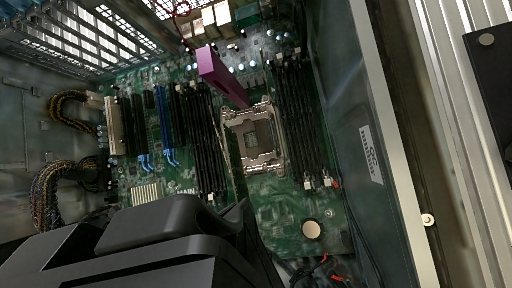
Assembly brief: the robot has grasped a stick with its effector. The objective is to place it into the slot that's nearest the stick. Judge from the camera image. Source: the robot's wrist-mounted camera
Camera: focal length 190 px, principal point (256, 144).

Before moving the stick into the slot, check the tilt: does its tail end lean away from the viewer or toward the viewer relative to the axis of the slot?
Toward
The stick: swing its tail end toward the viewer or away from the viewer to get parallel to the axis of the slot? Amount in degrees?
Away, 10 degrees
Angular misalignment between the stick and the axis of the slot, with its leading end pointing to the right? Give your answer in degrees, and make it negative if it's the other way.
-1
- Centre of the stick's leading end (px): (229, 129)
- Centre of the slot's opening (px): (222, 87)
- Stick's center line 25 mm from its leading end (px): (234, 156)
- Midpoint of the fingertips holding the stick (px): (245, 202)
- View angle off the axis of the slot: 66 degrees
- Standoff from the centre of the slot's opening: 36 mm
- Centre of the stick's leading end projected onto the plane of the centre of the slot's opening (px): (222, 90)
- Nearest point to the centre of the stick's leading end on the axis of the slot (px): (229, 127)
